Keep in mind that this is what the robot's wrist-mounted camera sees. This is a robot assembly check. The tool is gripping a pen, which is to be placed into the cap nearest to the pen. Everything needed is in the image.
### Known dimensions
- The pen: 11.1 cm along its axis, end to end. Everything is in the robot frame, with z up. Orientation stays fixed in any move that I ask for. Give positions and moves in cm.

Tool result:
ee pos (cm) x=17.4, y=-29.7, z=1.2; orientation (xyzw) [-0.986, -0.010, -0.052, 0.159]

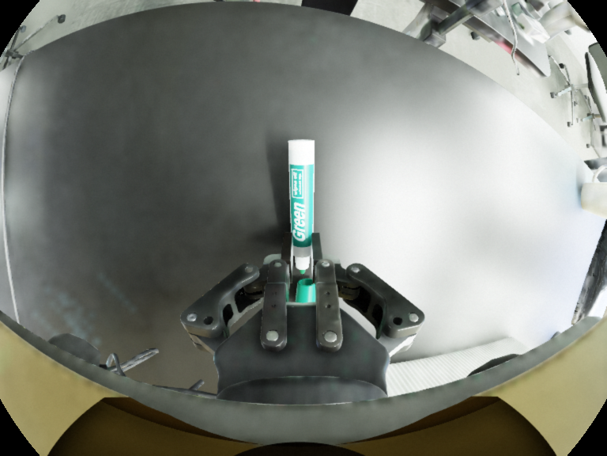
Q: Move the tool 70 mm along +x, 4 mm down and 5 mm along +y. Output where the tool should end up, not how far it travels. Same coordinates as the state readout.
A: x=24.4, y=-29.2, z=0.8
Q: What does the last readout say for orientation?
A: [-0.986, -0.010, -0.052, 0.159]
